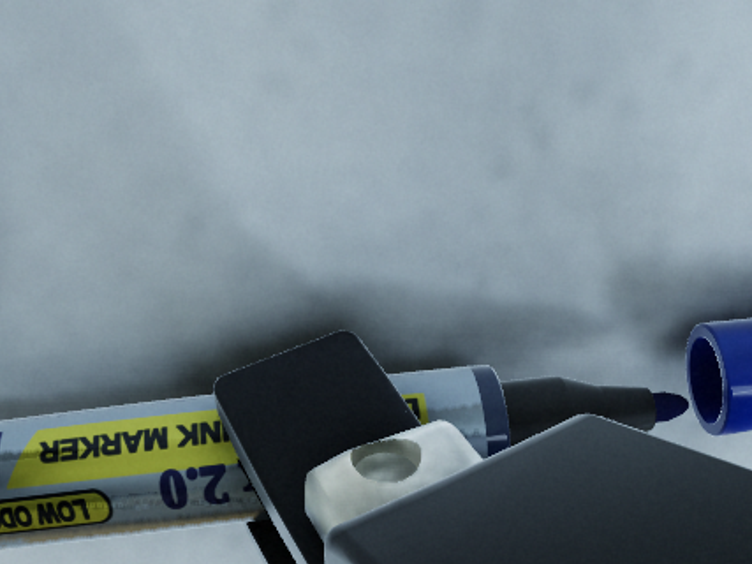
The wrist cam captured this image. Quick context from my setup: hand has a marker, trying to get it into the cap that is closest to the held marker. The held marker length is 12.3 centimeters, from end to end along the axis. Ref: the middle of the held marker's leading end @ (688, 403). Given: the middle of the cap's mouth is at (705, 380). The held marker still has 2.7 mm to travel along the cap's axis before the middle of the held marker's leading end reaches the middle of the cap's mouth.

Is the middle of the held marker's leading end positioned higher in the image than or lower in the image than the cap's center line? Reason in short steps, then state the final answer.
Leading end at (688, 403), cap at (705, 380)
Gap along the axis ≈ 2.7 mm
Pushed straight in, it lands at (704, 401)
Its miss has a component of 20.8 px down in the image
Scale that way ≈ 6.4 px/mm
Offset = 20.8 / 6.4 = 3.2 mm
=> lower
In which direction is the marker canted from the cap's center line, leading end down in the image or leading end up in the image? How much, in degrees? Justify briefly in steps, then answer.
Leading end at (688, 403)
50 mm back along its center line: (365, 442)
If it were straight, that would be at (365, 450)
The difference has a component of 8.6 px up in the image
At about 6.95 px/mm, that's 8.6 / 6.95 = 1.2 mm
Its back end leans asin(1.2 / 50) = 1° that way, so its leading end points down in the image
=> down, 1°
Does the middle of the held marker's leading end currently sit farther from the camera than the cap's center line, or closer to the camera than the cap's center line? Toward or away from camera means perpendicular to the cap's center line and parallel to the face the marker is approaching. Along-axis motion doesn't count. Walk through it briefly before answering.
Leading end at (688, 403), cap at (705, 380)
Gap along the axis ≈ 2.7 mm
Pushed straight in, it lands at (704, 401)
Its miss has a component of 4.4 px farther from the camera
Scale that way ≈ 2.28 px/mm
Offset = 4.4 / 2.28 = 1.9 mm
=> farther
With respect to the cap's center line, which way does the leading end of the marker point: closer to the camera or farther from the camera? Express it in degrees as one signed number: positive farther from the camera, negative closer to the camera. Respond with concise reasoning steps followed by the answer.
If it were straight, the marker would be seen about 70° from end-on
It's seen about 65° from end-on
Its back end leans 70 - 65 = 5° closer to the camera, so its leading end points farther from the camera
=> 5
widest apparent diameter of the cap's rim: 87 px
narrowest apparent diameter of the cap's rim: 31 px
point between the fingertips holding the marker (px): (290, 420)
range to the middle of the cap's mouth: 13.4 cm
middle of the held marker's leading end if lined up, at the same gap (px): (689, 382)
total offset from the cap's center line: 3.8 mm
